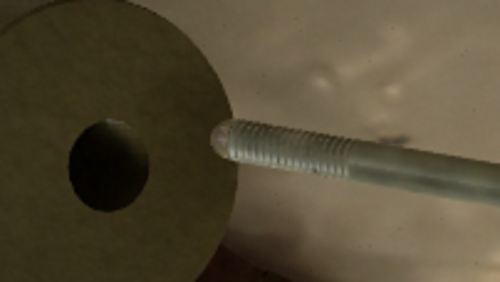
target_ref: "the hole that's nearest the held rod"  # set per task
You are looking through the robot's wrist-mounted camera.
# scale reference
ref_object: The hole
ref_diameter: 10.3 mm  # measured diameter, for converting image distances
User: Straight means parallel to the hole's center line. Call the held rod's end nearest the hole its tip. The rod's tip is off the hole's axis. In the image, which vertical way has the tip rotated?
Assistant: Up

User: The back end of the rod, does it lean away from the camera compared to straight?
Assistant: Yes

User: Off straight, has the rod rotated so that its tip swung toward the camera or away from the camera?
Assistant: Toward the camera

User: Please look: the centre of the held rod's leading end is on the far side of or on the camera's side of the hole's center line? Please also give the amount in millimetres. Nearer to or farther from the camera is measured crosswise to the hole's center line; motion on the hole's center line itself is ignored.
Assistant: 2.6 mm to the far side

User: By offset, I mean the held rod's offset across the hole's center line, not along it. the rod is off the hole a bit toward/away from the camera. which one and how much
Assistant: away, 2.6 mm

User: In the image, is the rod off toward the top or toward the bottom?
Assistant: Top

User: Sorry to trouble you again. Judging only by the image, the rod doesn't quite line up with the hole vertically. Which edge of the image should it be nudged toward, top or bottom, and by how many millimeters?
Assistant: Bottom, 3.7 mm
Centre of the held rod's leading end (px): [216, 136]
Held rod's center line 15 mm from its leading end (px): [347, 159]
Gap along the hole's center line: 13.0 mm
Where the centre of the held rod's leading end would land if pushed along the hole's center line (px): [131, 134]
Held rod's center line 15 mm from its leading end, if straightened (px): [323, 138]
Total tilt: 21°
